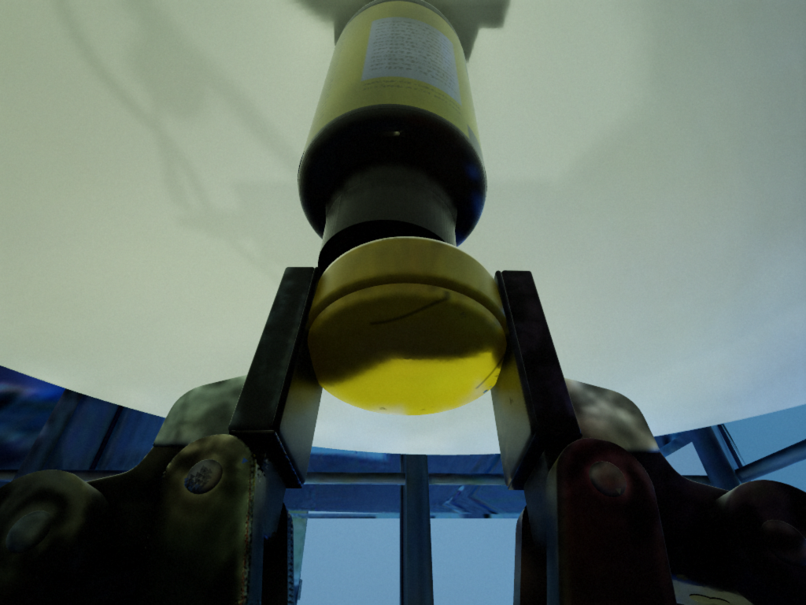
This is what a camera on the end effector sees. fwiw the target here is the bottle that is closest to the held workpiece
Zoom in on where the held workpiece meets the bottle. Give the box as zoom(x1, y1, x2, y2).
zoom(190, 120, 540, 470)
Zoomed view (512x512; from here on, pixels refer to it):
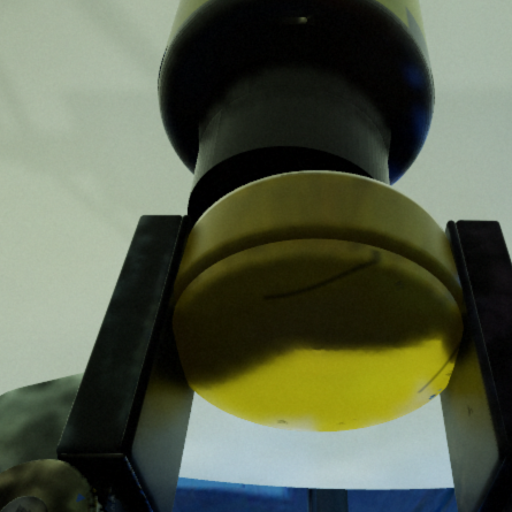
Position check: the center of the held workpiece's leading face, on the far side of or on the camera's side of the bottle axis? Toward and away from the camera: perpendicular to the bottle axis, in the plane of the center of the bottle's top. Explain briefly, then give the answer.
Leading end at (317, 279), bottle at (290, 225)
Gap along the axis ≈ 8.6 mm
Pushed straight on, it lands at (317, 236)
Its miss has a component of 10.2 px away from the camera
Scale that way ≈ 4.21 px/mm
Offset = 10.2 / 4.21 = 2.4 mm
Answer: far side
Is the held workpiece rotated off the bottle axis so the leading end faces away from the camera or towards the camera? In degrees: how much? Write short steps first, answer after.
If it were straight, the held workpiece would be seen about 54° from end-on
It's seen about 47° from end-on
Its rear end leans 54 - 47 = 7° towards the camera, so its leading end points away from the camera
Answer: away, 7°
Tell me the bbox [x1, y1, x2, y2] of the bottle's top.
[187, 145, 392, 285]
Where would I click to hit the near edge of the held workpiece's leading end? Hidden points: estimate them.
(323, 170)
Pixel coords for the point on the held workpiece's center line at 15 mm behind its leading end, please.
(316, 362)
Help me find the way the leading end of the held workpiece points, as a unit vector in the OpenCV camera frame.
[0.02, -0.71, 0.70]
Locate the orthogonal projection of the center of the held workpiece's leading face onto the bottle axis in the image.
(288, 269)
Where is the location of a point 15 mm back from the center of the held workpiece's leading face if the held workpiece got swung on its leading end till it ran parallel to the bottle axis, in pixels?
(316, 369)
